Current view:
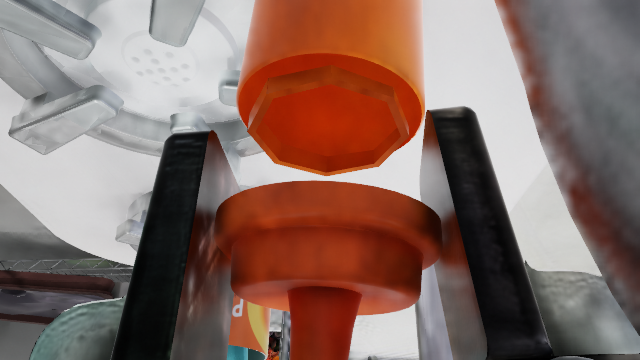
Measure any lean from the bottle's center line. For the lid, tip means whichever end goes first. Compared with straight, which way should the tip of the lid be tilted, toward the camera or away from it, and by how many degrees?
Away from the camera, 5°

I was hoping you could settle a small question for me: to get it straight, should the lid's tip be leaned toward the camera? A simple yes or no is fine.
No

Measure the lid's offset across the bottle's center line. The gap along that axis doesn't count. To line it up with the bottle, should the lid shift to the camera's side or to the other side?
the other side
